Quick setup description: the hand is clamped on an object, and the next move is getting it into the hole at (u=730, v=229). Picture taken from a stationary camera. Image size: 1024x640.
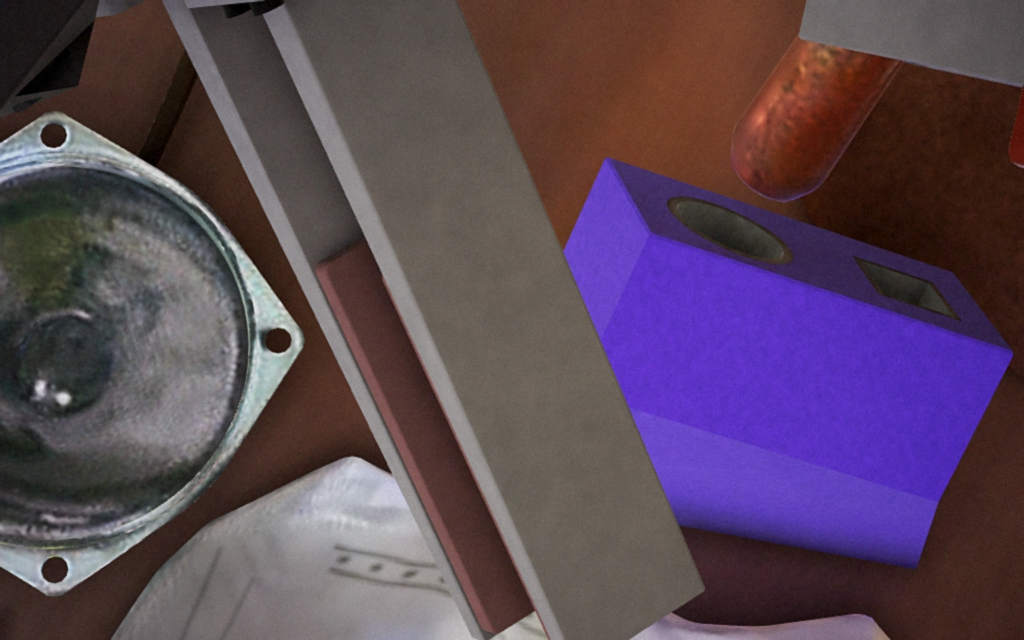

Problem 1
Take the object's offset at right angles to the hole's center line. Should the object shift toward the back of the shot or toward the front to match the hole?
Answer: Toward the back

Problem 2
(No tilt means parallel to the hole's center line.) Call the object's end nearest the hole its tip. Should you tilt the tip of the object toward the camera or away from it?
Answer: toward

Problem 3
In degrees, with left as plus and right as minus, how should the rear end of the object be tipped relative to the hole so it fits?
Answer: +9°
